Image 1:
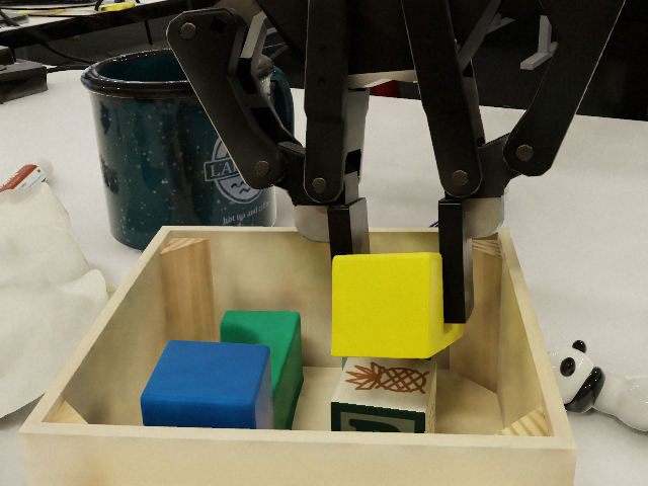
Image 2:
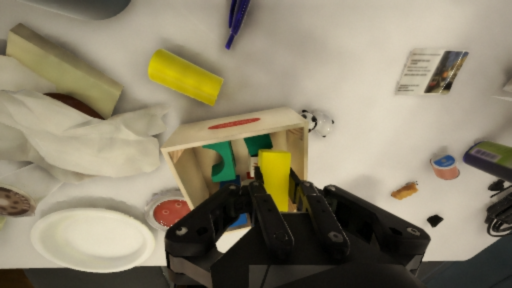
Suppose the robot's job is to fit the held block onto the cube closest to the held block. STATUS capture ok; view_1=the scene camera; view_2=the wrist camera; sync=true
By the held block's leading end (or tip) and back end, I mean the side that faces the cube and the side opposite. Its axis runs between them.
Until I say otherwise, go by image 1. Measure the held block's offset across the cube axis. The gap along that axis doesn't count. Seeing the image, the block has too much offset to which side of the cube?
The right
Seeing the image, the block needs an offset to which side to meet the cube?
The left
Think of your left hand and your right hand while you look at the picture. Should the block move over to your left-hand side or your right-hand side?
It should move over to the left-hand side.
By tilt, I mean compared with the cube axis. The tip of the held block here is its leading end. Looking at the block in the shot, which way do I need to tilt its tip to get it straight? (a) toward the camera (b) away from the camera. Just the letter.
b
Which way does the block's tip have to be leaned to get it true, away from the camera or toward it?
Away
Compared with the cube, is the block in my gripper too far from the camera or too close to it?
It's too close to the camera.
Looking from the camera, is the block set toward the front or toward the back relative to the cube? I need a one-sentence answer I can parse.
It is set toward the front.
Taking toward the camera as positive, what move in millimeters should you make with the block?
-2.9 mm
